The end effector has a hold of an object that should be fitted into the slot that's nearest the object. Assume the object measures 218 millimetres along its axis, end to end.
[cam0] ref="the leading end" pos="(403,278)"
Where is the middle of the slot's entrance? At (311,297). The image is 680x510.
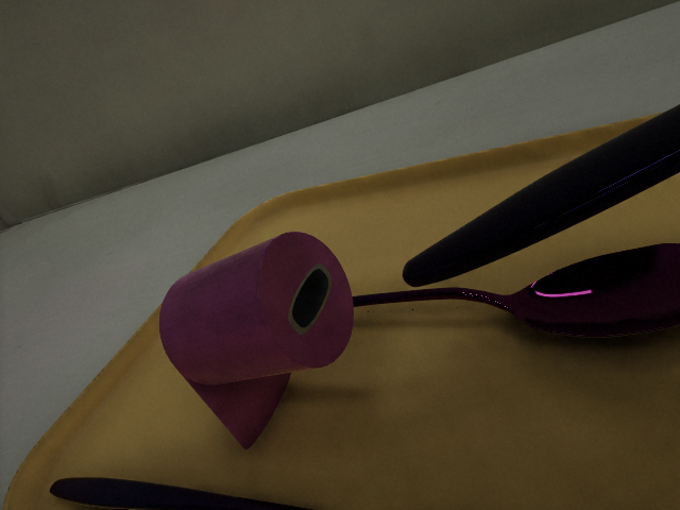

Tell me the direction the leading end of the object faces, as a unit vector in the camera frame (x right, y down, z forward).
[-0.83, 0.46, 0.31]

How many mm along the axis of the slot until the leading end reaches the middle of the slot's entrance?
31.1 mm

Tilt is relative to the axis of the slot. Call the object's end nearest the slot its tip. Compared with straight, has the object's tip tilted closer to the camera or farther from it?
Closer to the camera.

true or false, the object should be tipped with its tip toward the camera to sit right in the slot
false

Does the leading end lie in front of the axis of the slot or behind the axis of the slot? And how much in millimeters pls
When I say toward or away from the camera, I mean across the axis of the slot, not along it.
5.0 mm in front

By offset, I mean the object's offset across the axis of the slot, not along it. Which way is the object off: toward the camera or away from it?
Toward the camera, 5.0 mm.

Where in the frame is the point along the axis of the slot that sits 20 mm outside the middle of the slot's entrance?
(372,279)

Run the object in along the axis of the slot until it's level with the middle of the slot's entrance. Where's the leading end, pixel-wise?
(301,306)

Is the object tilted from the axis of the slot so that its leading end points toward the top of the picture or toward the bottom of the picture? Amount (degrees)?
11° down

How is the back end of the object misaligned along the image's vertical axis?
Tilted up

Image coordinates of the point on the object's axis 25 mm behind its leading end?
(511,222)

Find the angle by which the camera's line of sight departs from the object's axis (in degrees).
77
